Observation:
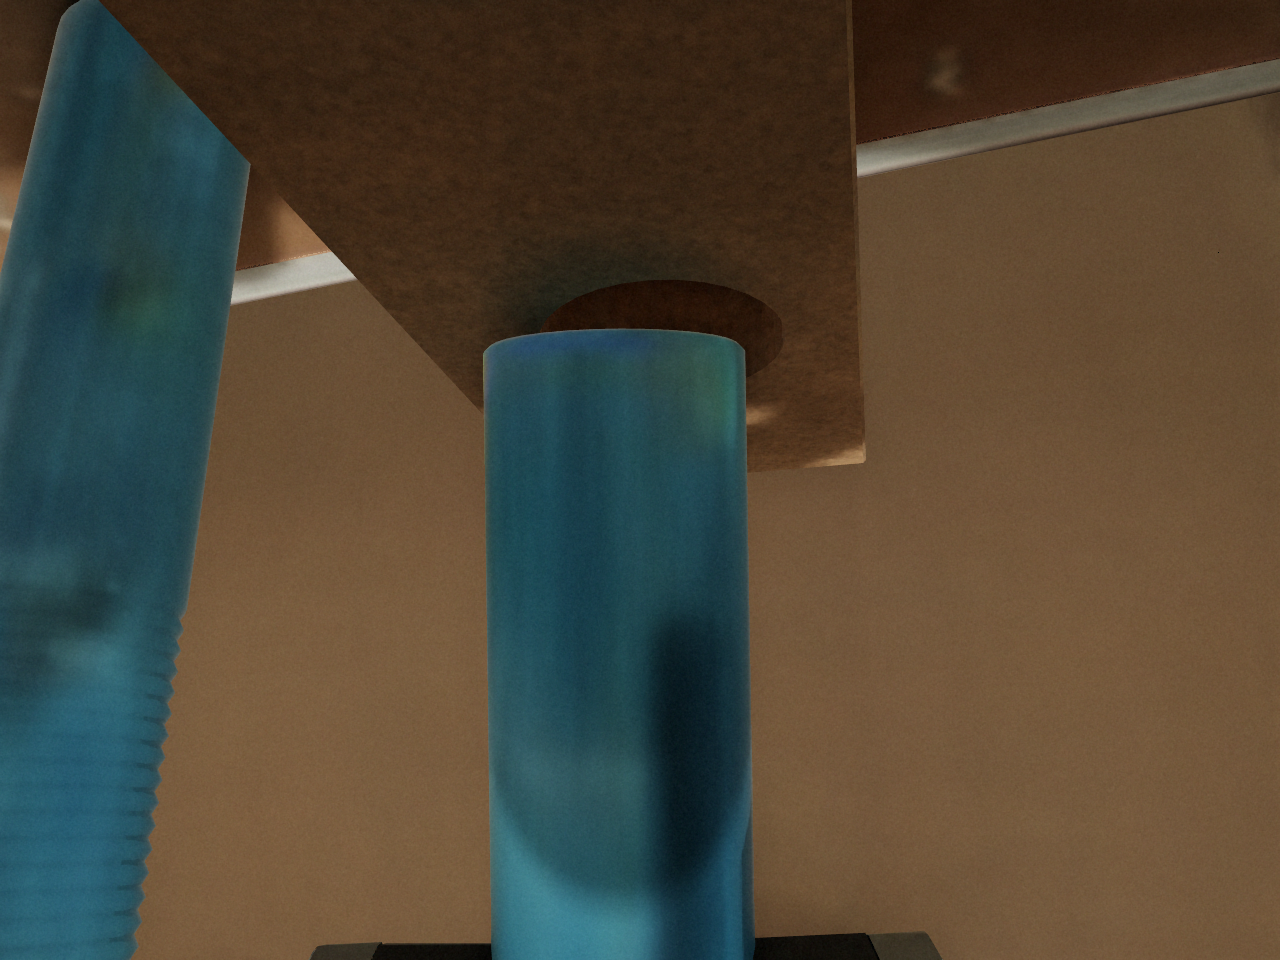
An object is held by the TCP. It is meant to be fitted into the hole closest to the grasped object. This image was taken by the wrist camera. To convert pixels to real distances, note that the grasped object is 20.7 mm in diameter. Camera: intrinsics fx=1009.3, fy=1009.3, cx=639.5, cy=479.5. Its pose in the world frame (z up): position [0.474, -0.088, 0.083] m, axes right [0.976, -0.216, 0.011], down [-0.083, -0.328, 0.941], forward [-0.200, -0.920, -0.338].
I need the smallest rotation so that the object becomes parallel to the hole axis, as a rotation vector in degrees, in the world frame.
[-19, 4, 0]

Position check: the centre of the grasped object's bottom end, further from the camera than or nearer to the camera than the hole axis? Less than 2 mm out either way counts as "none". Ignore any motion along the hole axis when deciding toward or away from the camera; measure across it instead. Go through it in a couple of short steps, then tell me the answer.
Leading end at x=614, y=348, hole at x=661, y=344
Gap along the axis ≈ 3.8 mm
Pushed straight in, it lands at x=614, y=306
Its miss has a component of 38.3 px nearer to the camera
Scale that way ≈ 5.72 px/mm
Offset = 38.3 / 5.72 = 6.7 mm
Final answer: Nearer

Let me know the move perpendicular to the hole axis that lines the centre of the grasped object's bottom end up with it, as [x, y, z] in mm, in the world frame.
[2.5, -7.4, 0.0]

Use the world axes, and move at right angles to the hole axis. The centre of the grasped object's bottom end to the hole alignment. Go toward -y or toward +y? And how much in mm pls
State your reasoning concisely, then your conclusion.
Move to the right ≈ 4.0 mm, along [0.98, -0.21, 0.00]
Move further from the camera ≈ 6.7 mm, along [-0.21, -0.98, 0.00]
y: 4.0 × -0.21 + 6.7 × -0.98 = -7.4 mm
Final answer: -y, 7.4 mm

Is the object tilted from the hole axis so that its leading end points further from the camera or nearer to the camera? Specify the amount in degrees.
Nearer, 19°

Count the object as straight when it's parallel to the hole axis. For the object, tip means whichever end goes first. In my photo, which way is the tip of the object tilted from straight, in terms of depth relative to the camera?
Toward the camera
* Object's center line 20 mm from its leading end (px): x=618, y=599
